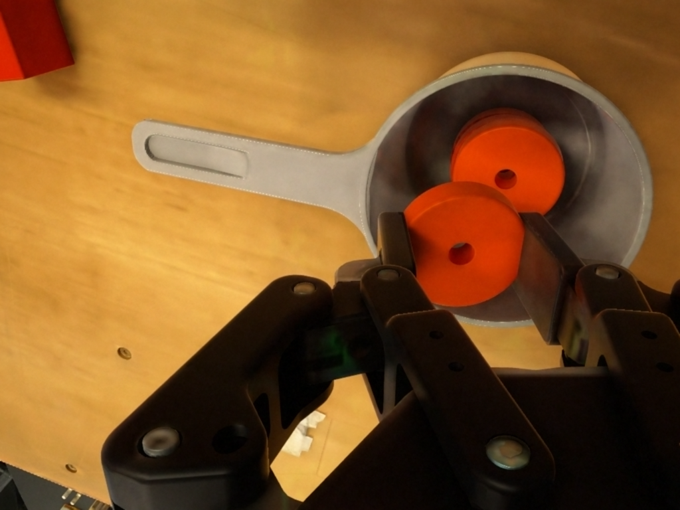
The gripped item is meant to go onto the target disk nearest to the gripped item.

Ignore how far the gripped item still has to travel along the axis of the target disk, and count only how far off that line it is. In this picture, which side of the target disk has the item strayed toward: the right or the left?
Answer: It has strayed toward the left.
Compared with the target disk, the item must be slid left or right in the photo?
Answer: Right
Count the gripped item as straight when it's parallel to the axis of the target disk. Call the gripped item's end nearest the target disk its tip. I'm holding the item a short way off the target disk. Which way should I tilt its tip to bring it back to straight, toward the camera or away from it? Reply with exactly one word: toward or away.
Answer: away
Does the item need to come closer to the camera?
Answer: Yes.
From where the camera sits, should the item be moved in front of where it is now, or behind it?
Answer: in front
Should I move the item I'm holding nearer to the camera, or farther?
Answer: I should move it nearer.
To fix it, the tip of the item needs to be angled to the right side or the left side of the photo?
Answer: It needs to be angled to the right side.
